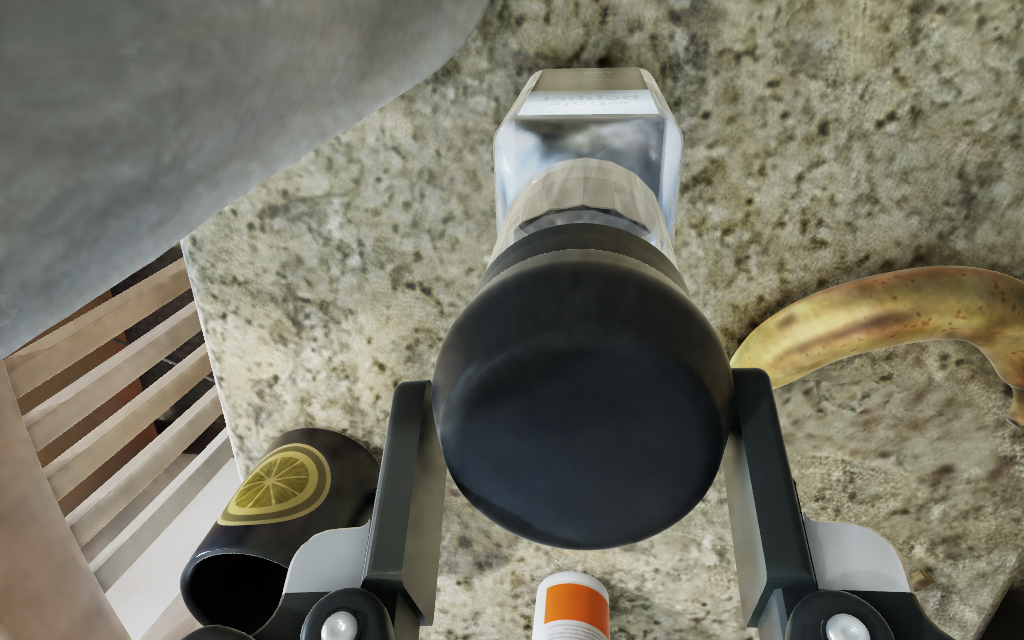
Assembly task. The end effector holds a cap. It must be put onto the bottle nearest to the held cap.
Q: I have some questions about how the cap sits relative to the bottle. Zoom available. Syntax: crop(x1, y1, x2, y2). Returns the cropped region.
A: crop(380, 160, 780, 560)
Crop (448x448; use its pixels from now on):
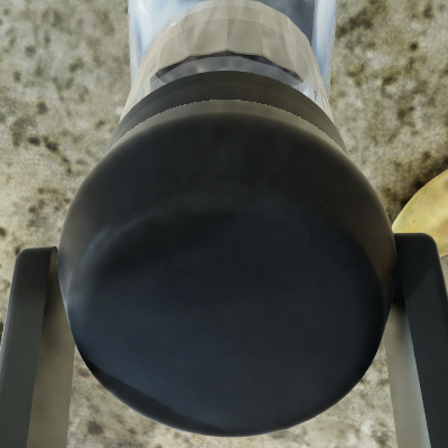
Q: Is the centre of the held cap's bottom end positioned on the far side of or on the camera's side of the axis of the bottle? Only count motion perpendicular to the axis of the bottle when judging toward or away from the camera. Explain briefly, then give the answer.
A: Leading end at (224, 188), bottle at (224, 159)
Gap along the axis ≈ 6.6 mm
Pushed straight on, it lands at (224, 172)
Its miss has a component of 13.0 px away from the camera
Scale that way ≈ 4.46 px/mm
Offset = 13.0 / 4.46 = 2.9 mm
So: Far side
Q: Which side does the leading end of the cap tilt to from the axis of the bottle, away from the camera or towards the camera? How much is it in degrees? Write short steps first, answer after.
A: Leading end at (224, 188)
30 mm back along its center line: (222, 279)
If it were straight, that would be at (219, 282)
The difference has a component of 2.9 px towards the camera
At about 5.23 px/mm, that's 2.9 / 5.23 = 0.6 mm
Its tail end leans asin(0.6 / 30) = 1° that way, so its leading end points away from the camera
So: Away, 1 degree
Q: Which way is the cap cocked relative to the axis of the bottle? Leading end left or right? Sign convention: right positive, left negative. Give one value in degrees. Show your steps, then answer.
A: Leading end at (224, 188)
30 mm back along its center line: (222, 279)
If it were straight, that would be at (219, 282)
The difference has a component of 3.2 px right
At about 6.48 px/mm, that's 3.2 / 6.48 = 0.5 mm
Its tail end leans asin(0.5 / 30) = 1° that way, so its leading end points left
So: -1
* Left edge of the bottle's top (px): (116, 154)
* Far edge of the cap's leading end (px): (219, 289)
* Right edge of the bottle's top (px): (335, 164)
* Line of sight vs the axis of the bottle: 27 degrees
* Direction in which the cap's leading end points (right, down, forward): [0.10, -0.46, 0.88]
